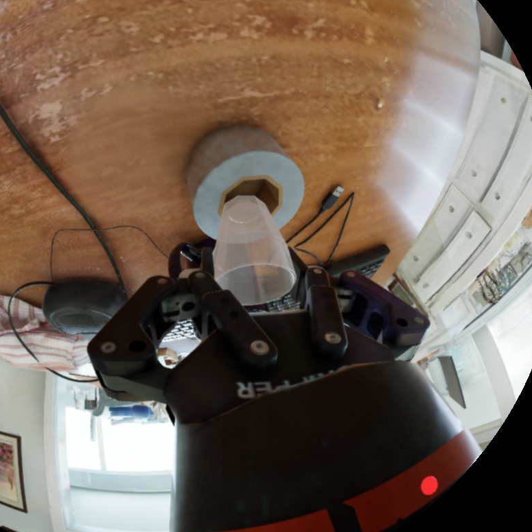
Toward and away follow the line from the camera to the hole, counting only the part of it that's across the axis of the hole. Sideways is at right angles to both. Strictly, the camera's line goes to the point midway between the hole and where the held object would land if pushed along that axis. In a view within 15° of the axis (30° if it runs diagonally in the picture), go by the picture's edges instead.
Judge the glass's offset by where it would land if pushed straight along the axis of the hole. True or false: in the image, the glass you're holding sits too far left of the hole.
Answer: True
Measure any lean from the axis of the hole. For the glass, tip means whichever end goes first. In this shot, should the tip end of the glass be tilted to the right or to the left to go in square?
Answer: It should be tilted to the left.
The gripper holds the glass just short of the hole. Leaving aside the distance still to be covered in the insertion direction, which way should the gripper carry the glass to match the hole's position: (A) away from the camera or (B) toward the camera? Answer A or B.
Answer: A
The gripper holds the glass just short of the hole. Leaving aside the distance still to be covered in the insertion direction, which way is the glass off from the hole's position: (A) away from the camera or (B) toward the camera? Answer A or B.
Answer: B
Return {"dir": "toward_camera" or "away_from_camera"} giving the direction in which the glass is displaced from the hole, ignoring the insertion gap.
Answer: {"dir": "toward_camera"}
